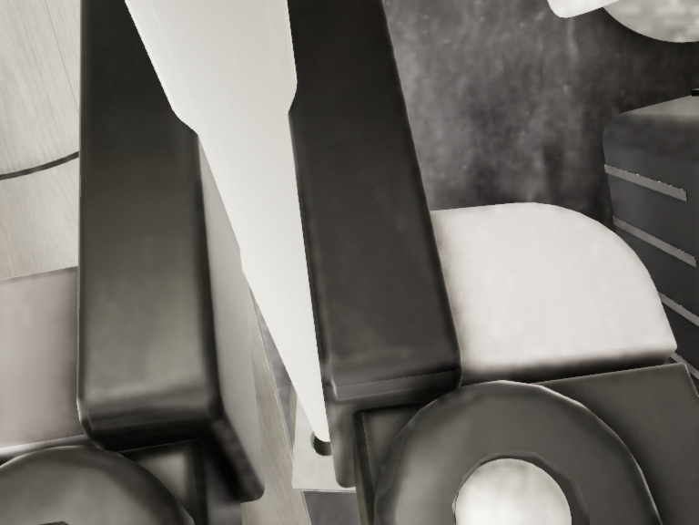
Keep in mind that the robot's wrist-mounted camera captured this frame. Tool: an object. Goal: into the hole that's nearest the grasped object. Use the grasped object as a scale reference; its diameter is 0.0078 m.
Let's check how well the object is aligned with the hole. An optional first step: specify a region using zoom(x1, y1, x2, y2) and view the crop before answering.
zoom(270, 380, 370, 480)
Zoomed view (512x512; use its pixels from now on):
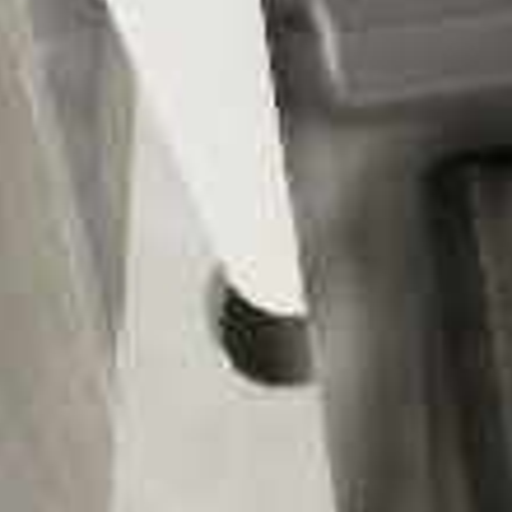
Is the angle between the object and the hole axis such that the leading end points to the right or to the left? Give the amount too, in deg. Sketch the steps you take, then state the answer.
Leading end at [289, 242]
50 mm back along its center line: [254, 113]
If it were straight, that would be at [233, 129]
The difference has a component of 20.6 px to the right
At about 22.99 px/mm, that's 20.6 / 22.99 = 0.9 mm
Its back end leans asin(0.9 / 50) = 1° that way, so its leading end points to the left
Answer: left, 1 degree
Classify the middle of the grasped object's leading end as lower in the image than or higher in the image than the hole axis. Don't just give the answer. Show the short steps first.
Leading end at [289, 242], hole at [285, 305]
Gap along the axis ≈ 16.2 mm
Pushed straight in, it lands at [303, 269]
Its miss has a component of 35.7 px toward the top of the picture
Scale that way ≈ 17.26 px/mm
Offset = 35.7 / 17.26 = 2.1 mm
Answer: higher
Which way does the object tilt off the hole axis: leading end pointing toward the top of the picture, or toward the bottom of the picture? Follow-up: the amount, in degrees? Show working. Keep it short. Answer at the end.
Leading end at [289, 242]
50 mm back along its center line: [254, 113]
If it were straight, that would be at [233, 129]
The difference has a component of 16.1 px toward the top of the picture
At about 23.2 px/mm, that's 16.1 / 23.2 = 0.7 mm
Its back end leans asin(0.7 / 50) = 1° that way, so its leading end points toward the bottom of the picture
Answer: down, 1 degree
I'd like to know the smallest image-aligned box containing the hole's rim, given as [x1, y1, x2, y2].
[205, 223, 366, 388]
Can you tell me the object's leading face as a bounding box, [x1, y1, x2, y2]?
[219, 171, 359, 314]
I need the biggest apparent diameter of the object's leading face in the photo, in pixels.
143 px
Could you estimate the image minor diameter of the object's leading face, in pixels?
139 px
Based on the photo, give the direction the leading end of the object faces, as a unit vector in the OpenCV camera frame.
[0.00, 0.31, 0.95]
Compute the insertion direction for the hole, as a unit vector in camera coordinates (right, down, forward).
[0.02, 0.30, 0.95]
